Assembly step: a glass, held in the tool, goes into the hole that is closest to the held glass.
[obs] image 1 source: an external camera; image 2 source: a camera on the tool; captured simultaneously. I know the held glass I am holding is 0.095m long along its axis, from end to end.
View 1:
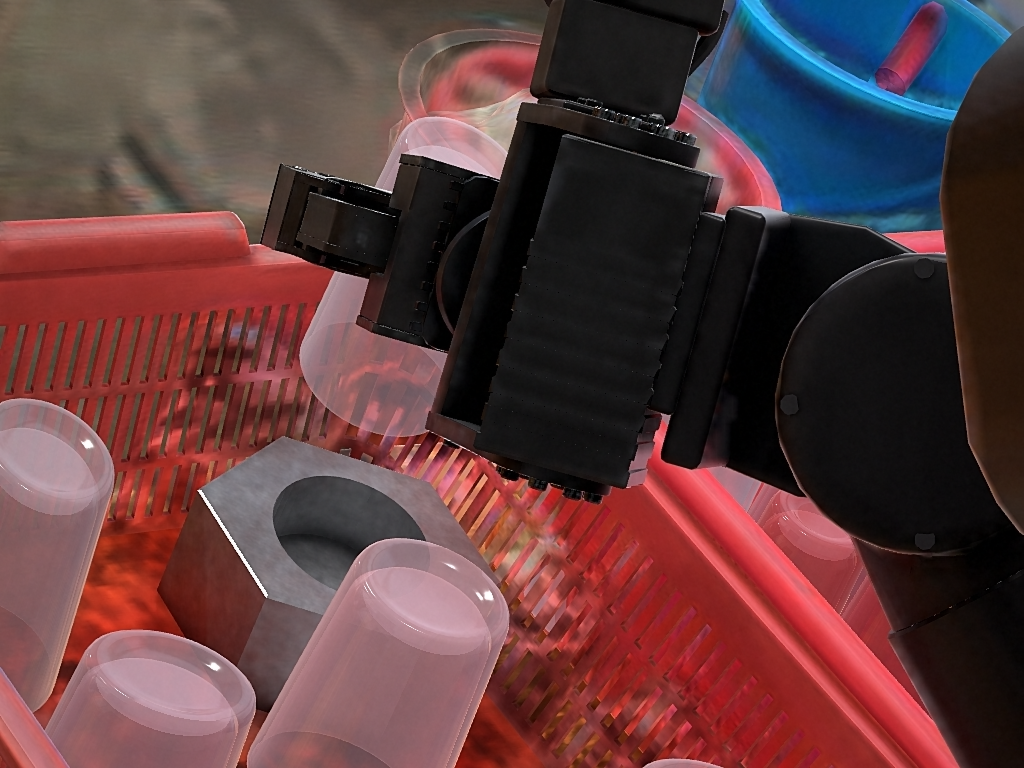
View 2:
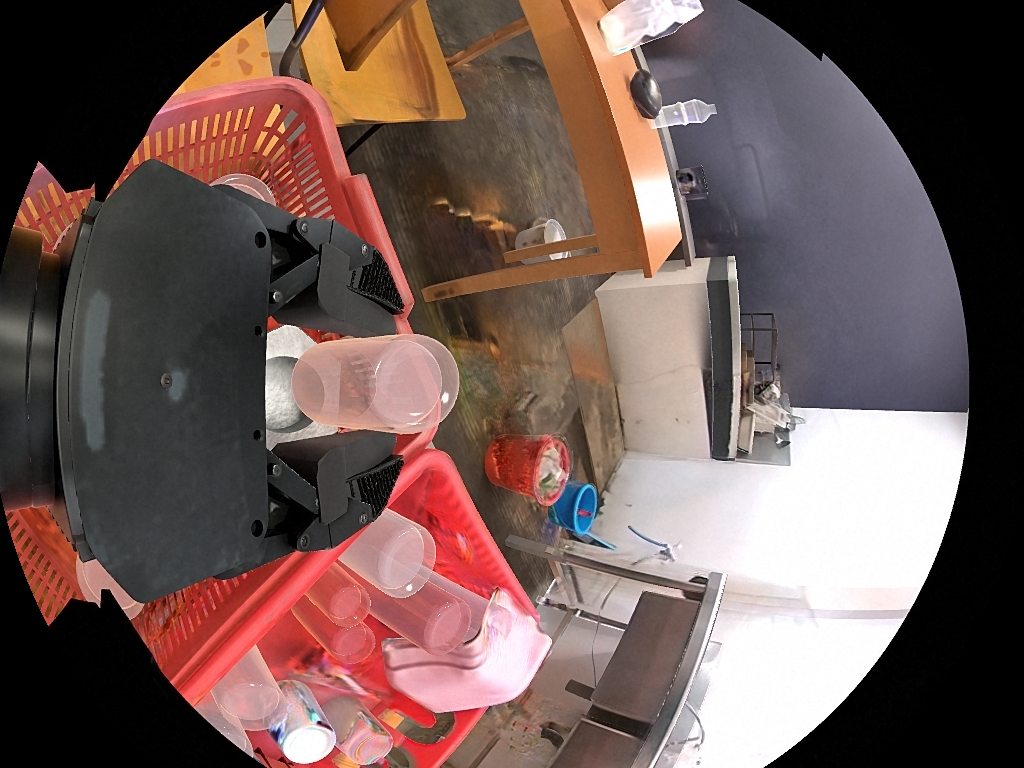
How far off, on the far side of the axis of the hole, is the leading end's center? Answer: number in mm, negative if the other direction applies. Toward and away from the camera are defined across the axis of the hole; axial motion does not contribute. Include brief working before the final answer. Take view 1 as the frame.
View 1: leading end at [374, 378], hole at [351, 536]
View 2: leading end at [336, 383], hole at [285, 394]
Let g be the gap along the axis, d the offset away from view 1's camera, and s the offset to the right in view 1
s ≈ -14.5 mm
In view 1 it looks 52.9 mm out along the axis: 0.83 g + 0.56 d = 52.9
In view 2 it looks 33.4 mm out along the axis: 0.31 g + 0.95 d - 0.07 s = 33.4
Solving: g = 52.2 mm, d = 17.0 mm
=> +17.0
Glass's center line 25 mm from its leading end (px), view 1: [399, 322]
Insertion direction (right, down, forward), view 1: [-0.36, 0.78, 0.51]
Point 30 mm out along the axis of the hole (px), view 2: [298, 397]
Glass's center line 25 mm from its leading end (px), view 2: [353, 383]
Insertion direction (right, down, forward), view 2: [-0.81, -0.03, 0.59]
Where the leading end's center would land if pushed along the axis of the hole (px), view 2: [308, 381]
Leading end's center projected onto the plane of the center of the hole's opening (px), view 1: [324, 495]
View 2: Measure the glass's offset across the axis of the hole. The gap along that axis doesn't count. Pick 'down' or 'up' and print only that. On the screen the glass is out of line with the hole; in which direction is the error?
up
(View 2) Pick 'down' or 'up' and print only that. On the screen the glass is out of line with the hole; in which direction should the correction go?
down
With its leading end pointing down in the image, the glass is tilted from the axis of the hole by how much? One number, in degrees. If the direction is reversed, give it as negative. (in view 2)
0
